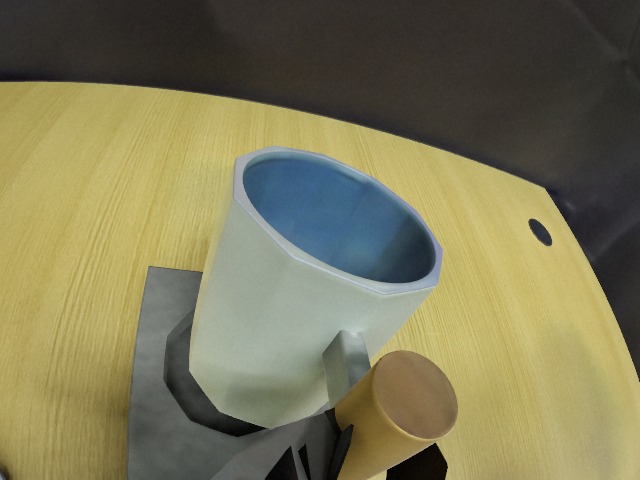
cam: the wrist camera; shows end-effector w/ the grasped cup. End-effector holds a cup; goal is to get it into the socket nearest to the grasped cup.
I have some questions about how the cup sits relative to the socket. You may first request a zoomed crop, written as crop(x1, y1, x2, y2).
crop(130, 100, 510, 480)
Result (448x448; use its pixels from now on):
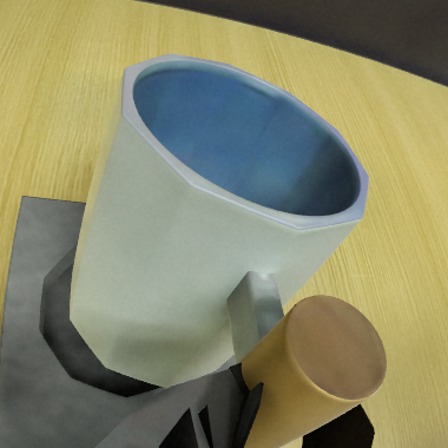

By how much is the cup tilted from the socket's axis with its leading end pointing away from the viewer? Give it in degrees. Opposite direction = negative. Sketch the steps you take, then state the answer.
If it were straight, the cup would be seen about 20° from end-on
It's seen about 35° from end-on
Its rear end leans 35 - 20 = 15° away from the viewer, so its leading end points toward the viewer
So: -15

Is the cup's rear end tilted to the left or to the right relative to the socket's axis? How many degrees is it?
1° right

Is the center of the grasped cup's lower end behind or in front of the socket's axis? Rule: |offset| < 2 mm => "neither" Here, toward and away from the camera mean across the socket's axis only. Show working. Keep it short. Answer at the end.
Leading end at (154, 305), socket at (124, 310)
Gap along the axis ≈ 14.5 mm
Pushed straight in, it lands at (150, 314)
Its miss has a component of 7.2 px away from the viewer
Scale that way ≈ 1.88 px/mm
Offset = 7.2 / 1.88 = 3.8 mm
So: Behind
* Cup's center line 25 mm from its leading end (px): (171, 275)
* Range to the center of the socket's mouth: 19.8 cm
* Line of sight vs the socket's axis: 18°
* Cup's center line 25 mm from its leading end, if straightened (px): (165, 287)
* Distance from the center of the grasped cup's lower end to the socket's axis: 12.7 mm
